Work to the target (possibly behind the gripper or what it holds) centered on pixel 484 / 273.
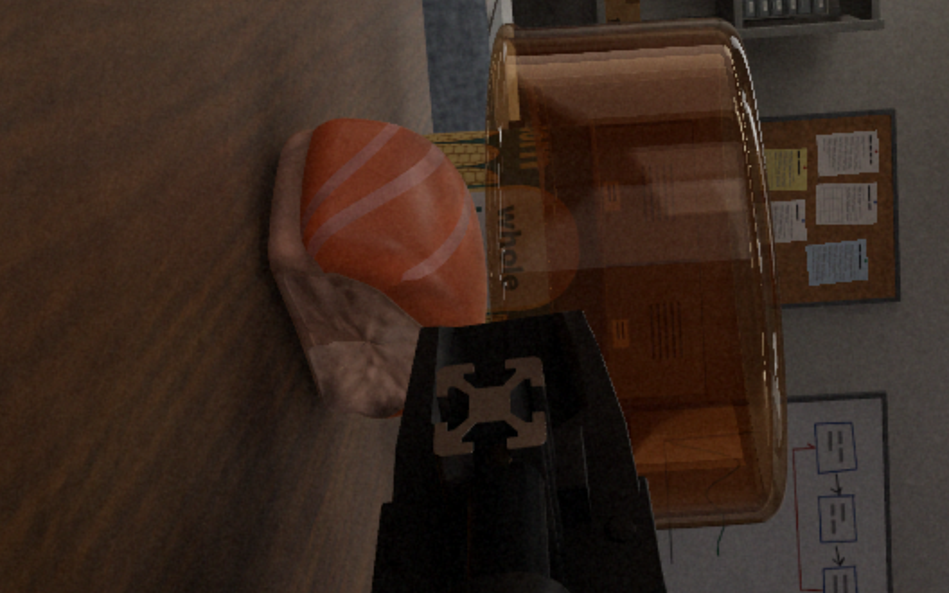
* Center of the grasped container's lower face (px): (524, 273)
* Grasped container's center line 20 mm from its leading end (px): (643, 266)
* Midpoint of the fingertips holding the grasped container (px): (531, 451)
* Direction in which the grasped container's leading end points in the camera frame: [-0.99, 0.08, 0.12]
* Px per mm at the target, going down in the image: 6.0
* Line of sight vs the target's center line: 86°
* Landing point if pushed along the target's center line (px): (484, 276)
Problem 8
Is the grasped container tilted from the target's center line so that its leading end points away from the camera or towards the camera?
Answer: Away
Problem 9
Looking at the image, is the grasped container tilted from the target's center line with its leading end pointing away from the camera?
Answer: Yes
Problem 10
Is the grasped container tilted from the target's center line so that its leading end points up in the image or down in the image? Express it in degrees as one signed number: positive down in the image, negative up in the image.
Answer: 0
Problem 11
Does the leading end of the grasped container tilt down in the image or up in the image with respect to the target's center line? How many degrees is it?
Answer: 0°
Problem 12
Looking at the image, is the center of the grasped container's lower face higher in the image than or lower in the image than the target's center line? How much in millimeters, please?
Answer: 0.4 mm lower
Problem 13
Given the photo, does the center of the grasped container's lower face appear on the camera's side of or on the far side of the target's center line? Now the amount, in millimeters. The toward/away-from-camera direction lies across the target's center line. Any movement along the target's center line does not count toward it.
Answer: Can't tell exactly from this view: somewhere between 12.0 mm to the camera's side and 9.0 mm to the far side. I'd look again from closer, or from another side.
